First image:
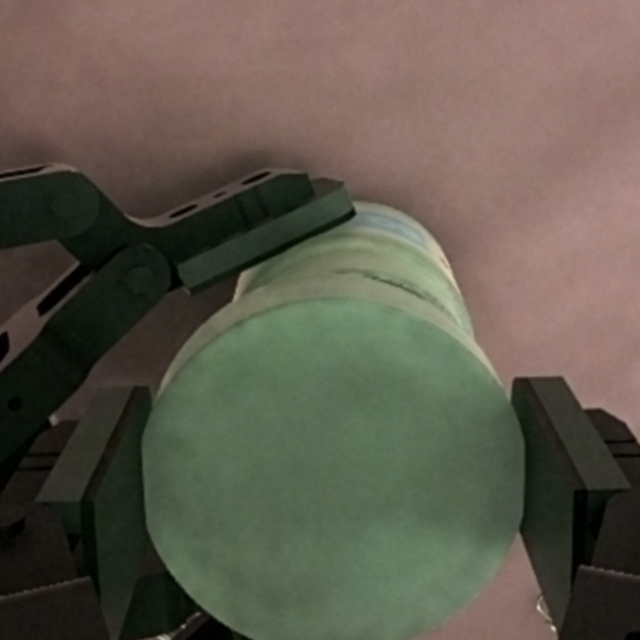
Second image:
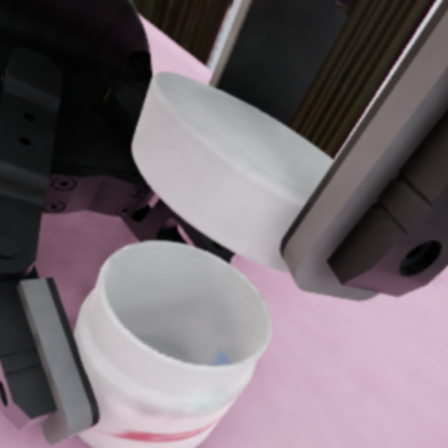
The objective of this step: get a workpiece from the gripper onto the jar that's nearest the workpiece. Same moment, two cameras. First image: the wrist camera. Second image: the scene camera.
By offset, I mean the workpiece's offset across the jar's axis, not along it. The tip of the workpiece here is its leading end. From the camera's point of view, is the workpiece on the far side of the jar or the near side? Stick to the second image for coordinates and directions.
The far side
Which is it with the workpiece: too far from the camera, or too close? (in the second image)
Too far from the camera, 5 mm.
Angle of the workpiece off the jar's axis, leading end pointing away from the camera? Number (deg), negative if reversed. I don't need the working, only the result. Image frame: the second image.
-0.7
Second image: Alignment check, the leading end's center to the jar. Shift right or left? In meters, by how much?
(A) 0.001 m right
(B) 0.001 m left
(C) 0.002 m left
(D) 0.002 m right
C
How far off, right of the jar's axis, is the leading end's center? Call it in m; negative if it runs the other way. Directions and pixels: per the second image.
0.002
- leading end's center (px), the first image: [330, 443]
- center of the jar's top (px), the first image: [348, 389]
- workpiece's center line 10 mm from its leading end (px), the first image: [330, 475]
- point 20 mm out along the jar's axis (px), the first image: [351, 440]
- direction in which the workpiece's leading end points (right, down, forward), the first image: [0.00, -0.21, 0.98]
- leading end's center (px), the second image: [256, 200]
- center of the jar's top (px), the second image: [197, 295]
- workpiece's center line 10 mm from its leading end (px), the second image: [278, 162]
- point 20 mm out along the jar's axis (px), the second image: [227, 237]
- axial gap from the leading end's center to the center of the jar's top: 0.029 m
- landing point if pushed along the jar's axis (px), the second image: [209, 289]
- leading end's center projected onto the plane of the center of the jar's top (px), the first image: [329, 367]
